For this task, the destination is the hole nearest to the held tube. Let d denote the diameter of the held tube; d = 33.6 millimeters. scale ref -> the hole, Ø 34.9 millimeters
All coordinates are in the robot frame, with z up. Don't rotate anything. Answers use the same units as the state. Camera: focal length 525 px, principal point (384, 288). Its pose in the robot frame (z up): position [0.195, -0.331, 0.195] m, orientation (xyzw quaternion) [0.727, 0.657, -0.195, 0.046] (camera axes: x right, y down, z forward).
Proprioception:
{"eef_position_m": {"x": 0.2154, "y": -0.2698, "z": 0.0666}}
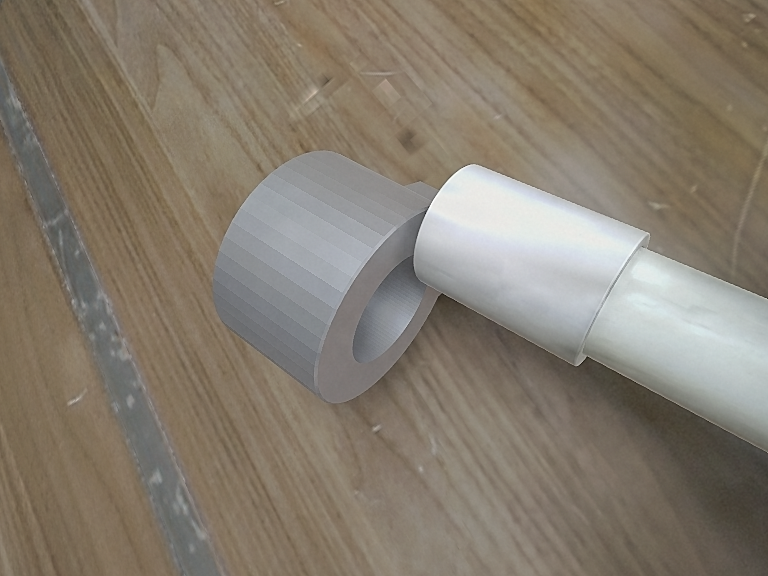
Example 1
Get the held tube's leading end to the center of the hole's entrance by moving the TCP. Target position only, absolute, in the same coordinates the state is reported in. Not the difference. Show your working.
Now at {"x": 0.2154, "y": -0.2698, "z": 0.0666}
Move by {"x": 0.0194, "y": -0.0194, "z": -0.0054}
x: 0.2154 + 0.0194 = 0.2348
y: -0.2698 - 0.0194 = -0.2892
z: 0.0666 - 0.0054 = 0.0612
Answer: {"x": 0.2348, "y": -0.2892, "z": 0.0612}
